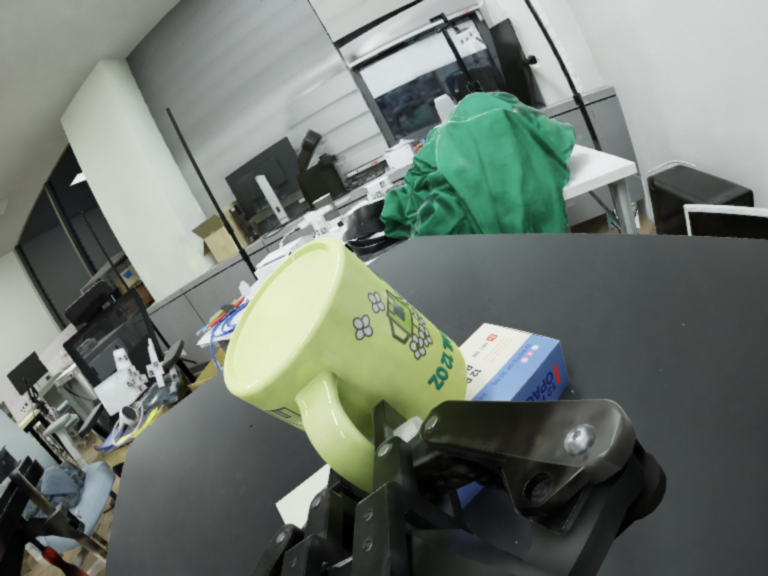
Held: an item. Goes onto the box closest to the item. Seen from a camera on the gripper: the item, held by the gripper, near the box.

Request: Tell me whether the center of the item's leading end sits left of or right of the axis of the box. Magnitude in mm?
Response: 3.7 mm right
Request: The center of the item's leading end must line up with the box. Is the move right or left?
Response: left
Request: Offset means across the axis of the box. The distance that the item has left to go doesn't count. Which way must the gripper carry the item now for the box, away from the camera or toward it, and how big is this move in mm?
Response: Toward the camera, 6.2 mm.
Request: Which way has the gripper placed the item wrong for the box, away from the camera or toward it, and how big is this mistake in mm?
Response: Away from the camera, 6.2 mm.
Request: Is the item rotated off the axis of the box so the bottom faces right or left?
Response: right
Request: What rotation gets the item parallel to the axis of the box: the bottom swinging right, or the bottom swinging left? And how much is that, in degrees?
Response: 18° left
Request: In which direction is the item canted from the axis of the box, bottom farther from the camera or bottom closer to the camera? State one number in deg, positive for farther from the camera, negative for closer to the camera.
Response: 11
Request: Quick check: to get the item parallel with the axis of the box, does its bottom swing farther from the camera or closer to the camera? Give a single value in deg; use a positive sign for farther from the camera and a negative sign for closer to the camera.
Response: -11
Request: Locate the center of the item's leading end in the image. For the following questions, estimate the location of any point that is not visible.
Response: [404, 395]
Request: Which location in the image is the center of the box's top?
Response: [419, 430]
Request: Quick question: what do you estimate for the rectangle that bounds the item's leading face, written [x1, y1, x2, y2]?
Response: [351, 333, 468, 465]
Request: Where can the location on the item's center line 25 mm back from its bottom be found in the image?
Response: [376, 378]
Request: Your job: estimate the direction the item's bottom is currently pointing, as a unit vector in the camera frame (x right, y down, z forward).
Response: [0.64, 0.56, 0.52]
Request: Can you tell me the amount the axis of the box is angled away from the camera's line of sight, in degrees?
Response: 48
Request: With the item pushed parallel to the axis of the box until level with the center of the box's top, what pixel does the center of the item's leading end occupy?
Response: [421, 422]
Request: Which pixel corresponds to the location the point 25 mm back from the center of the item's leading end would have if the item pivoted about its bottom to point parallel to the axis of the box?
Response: [385, 365]
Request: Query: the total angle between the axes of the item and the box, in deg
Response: 21
